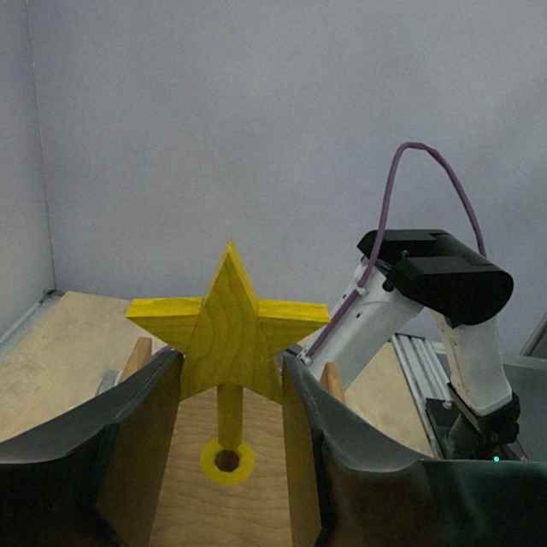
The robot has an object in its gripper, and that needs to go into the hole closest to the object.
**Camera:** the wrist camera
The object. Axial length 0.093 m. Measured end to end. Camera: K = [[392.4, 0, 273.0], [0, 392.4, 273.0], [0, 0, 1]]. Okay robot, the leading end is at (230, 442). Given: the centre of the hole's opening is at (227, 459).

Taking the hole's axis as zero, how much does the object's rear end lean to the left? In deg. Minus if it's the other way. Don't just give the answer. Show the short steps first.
Leading end at (230, 442)
50 mm back along its center line: (230, 351)
If it were straight, that would be at (247, 353)
The difference has a component of 17.4 px to the left
At about 2.75 px/mm, that's 17.4 / 2.75 = 6.3 mm
Its rear end leans asin(6.3 / 50) = 7° that way, so its leading end points to the right
Answer: +7
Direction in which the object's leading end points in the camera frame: [-0.05, 0.88, 0.48]
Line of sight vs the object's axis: 38 degrees
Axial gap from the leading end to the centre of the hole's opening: 11.1 mm
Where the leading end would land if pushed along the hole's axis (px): (227, 459)
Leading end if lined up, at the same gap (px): (230, 442)
